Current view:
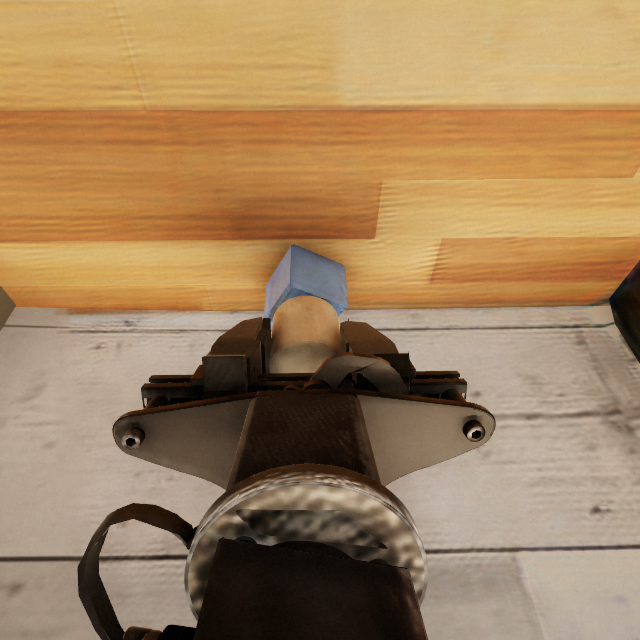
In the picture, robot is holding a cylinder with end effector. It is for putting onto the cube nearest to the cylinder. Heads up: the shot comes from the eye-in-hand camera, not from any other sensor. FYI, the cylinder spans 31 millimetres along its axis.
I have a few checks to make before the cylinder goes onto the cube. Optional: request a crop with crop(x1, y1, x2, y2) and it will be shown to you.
crop(200, 250, 380, 430)
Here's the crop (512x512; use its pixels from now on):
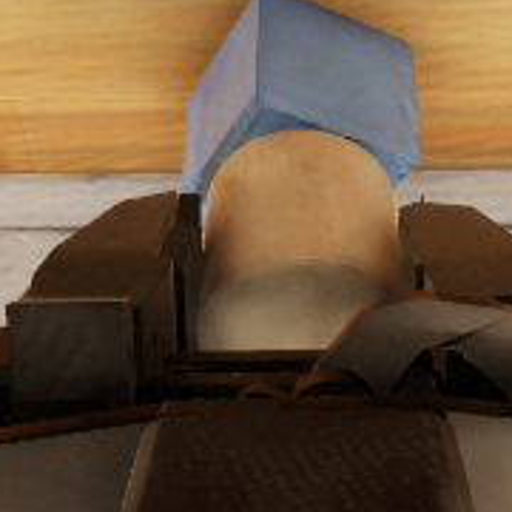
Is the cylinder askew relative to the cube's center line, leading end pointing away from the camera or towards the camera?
Away
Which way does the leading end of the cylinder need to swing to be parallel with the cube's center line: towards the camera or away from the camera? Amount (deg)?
Towards, 12°
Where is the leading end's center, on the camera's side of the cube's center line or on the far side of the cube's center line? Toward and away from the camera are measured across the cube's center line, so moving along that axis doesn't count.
Camera's side
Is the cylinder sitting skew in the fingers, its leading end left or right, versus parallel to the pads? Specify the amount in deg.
0°
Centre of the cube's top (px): [299, 188]
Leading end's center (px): [300, 202]
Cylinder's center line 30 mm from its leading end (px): [302, 338]
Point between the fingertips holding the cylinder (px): [301, 273]
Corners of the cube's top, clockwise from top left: [257, 101], [423, 163], [335, 261], [180, 212]
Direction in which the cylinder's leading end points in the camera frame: [-0.03, -0.61, 0.79]
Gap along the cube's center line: 7.1 mm
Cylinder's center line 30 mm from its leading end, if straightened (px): [300, 366]
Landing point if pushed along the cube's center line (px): [300, 168]
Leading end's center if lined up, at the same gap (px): [299, 222]
